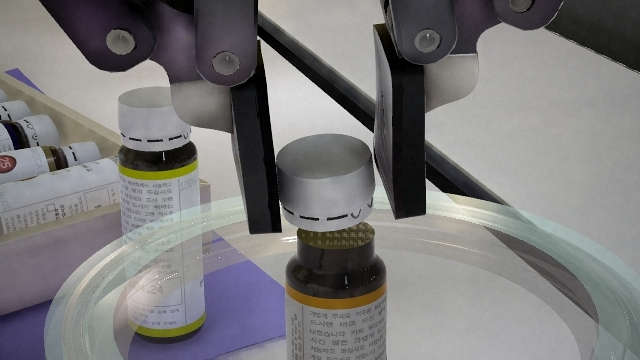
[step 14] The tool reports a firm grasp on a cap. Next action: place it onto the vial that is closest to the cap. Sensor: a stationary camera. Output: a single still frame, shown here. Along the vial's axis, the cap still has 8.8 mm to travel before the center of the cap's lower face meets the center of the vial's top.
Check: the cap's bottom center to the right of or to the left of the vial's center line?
Left

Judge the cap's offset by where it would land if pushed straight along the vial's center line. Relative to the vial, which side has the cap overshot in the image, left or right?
Left

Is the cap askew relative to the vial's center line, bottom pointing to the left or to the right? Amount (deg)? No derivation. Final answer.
4 degrees right

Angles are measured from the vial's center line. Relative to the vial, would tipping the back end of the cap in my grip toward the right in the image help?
Yes

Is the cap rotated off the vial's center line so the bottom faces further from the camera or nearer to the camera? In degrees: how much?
8 degrees further

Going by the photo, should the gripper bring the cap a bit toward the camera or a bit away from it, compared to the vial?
A bit away from the camera, 5.6 mm.

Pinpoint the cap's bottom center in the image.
(327, 207)

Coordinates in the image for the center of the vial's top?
(335, 232)

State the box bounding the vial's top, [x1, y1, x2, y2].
[296, 216, 375, 249]

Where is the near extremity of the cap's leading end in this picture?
(328, 232)

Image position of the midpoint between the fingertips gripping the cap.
(328, 202)

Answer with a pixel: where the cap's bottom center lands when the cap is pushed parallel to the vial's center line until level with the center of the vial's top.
(328, 242)

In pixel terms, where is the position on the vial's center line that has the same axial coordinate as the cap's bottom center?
(335, 197)

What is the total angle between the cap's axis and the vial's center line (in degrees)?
9
